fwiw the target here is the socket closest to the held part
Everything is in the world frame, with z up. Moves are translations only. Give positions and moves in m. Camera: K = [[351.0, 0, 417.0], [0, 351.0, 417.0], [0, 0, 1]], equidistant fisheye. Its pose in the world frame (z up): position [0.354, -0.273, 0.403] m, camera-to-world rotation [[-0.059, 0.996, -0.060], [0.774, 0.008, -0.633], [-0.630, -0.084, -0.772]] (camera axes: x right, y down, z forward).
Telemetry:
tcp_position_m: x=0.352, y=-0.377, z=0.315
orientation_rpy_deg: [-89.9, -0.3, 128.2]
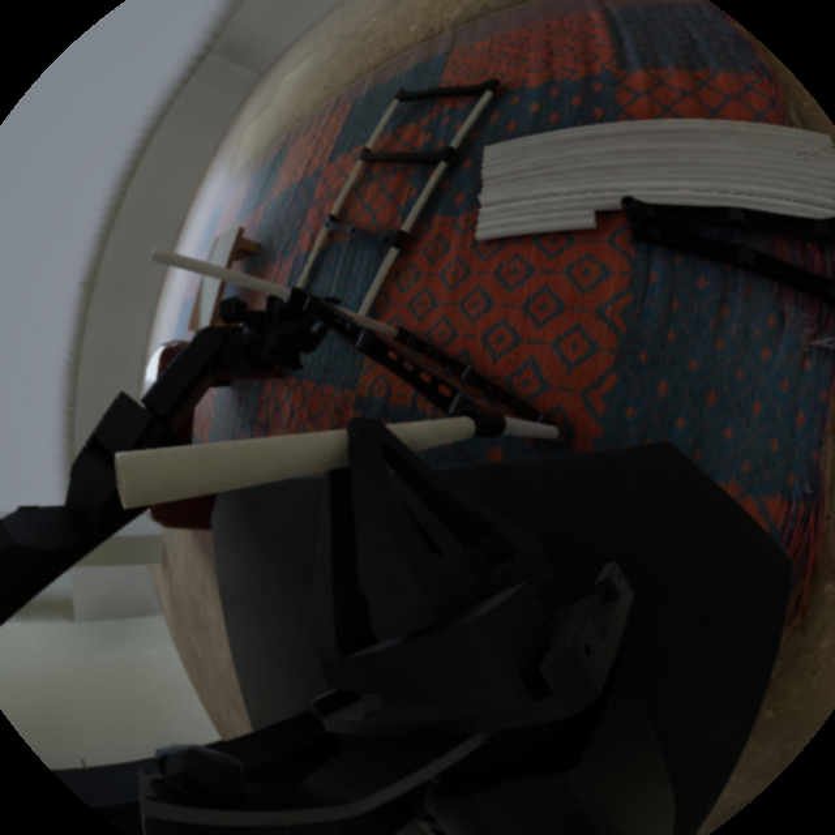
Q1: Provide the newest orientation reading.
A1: [-89.9, -0.3, 128.2]

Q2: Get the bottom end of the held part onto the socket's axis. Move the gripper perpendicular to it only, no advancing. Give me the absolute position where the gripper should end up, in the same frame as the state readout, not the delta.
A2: x=0.347, y=-0.379, z=0.315
